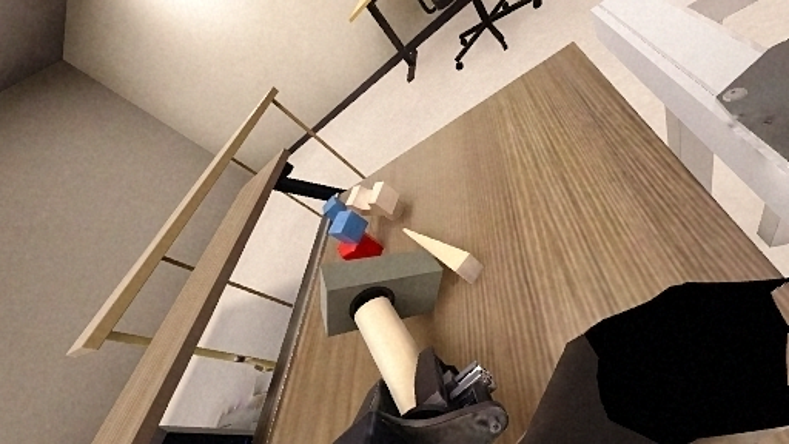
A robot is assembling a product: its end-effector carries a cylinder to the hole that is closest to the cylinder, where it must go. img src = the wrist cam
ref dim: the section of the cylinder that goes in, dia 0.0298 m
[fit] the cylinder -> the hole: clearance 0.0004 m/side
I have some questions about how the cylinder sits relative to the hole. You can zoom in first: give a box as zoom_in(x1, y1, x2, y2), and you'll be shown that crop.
zoom_in(280, 240, 440, 400)
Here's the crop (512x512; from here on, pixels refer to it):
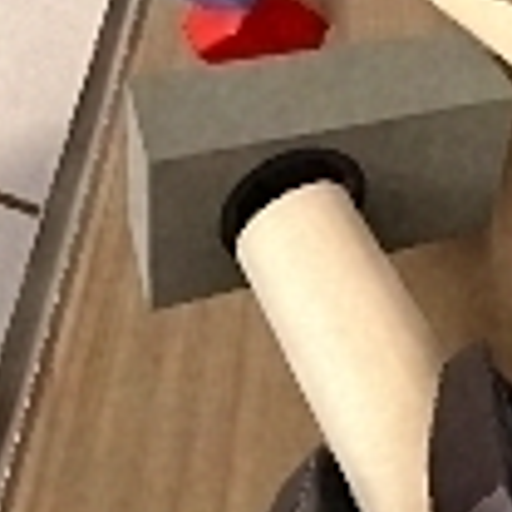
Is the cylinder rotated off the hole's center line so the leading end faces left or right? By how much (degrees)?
Left, 5°
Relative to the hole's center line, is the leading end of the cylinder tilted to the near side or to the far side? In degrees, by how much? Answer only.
Near side, 15°
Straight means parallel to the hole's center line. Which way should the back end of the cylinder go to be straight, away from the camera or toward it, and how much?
Toward the camera, 15 degrees.
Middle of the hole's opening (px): (295, 209)
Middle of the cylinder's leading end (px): (292, 222)
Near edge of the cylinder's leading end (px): (281, 193)
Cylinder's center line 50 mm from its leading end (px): (401, 422)
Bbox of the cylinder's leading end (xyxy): [234, 179, 345, 263]
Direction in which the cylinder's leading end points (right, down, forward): [-0.50, -0.60, 0.62]
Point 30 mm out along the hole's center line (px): (338, 307)
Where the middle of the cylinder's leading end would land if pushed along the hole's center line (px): (286, 208)
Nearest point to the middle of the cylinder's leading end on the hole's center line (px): (301, 222)
